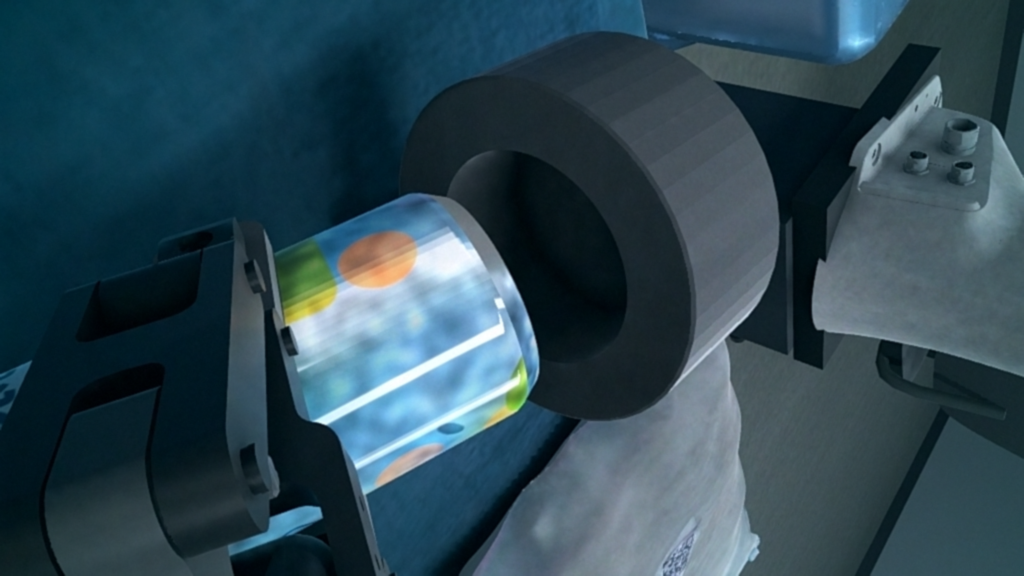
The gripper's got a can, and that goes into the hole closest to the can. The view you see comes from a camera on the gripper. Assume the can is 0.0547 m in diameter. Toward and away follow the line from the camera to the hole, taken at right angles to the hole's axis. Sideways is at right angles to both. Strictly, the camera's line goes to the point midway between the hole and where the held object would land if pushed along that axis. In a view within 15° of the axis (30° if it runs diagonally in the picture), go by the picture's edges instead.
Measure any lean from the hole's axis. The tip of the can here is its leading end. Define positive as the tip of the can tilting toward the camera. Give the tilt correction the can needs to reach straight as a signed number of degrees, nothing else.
-22
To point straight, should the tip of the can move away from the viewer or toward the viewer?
away
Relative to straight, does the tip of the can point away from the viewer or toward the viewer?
toward
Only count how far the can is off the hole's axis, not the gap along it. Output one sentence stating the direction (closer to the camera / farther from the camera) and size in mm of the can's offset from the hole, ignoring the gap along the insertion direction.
The can is 7.9 mm closer to the camera.
